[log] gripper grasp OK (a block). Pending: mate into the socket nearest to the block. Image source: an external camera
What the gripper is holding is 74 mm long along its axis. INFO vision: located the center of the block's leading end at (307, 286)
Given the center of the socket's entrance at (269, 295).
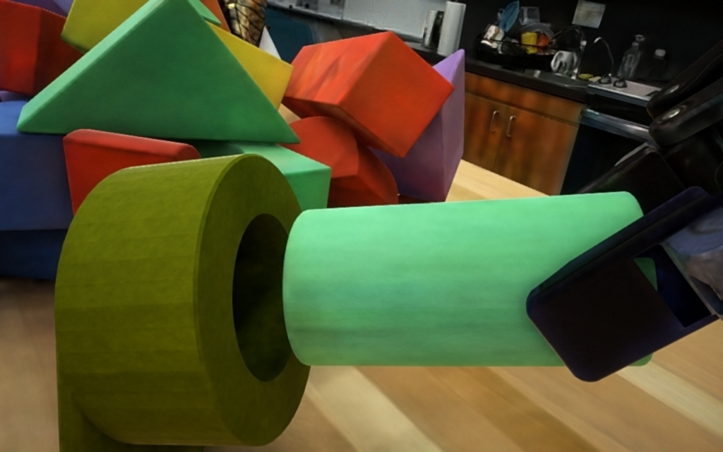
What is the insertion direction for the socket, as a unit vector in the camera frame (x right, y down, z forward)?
[-0.96, 0.07, 0.25]
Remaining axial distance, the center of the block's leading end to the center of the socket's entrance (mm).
8.7 mm
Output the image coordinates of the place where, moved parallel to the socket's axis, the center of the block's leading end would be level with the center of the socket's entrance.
(273, 287)
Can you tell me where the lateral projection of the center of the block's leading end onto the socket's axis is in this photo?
(304, 293)
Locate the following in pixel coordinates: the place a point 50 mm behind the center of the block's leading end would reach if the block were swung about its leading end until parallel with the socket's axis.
(521, 275)
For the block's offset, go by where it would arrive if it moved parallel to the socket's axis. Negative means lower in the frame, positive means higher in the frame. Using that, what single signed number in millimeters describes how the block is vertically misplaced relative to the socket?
+1.7 mm
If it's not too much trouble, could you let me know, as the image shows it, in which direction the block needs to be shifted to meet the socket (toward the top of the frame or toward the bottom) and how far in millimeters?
Toward the bottom of the frame, 1.7 mm
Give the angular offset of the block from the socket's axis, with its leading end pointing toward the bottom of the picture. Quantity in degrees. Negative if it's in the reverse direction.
-1
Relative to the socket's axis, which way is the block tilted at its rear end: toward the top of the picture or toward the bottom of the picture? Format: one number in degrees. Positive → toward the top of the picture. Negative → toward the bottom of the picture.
-1
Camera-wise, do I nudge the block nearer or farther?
nearer
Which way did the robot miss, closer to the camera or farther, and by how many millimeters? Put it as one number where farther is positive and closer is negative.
+2.5 mm
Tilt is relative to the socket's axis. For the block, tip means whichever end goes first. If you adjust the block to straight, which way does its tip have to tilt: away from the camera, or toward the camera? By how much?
Away from the camera, 2 degrees
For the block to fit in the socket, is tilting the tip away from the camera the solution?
Yes
